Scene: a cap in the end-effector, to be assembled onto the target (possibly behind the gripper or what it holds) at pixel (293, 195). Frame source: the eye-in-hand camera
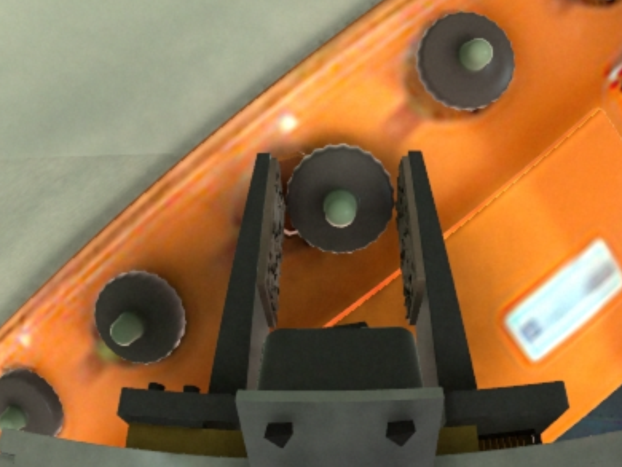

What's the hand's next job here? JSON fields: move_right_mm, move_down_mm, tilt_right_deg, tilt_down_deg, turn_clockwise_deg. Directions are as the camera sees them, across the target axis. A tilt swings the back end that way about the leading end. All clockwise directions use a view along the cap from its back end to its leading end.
{"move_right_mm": -16.1, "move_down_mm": 0.1, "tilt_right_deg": 1, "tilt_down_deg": -7, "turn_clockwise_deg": 0}

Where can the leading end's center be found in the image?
[340, 196]

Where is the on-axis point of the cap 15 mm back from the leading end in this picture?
[340, 206]

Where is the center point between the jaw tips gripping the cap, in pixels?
[339, 183]

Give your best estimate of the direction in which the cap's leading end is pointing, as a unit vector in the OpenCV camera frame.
[-0.02, -0.19, 0.98]

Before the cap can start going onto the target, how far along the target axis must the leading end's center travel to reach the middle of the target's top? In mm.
Can't tell exactly when looking along the axis: probably 0 to 8 mm. A side view would help.

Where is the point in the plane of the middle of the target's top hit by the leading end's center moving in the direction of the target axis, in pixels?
[340, 195]
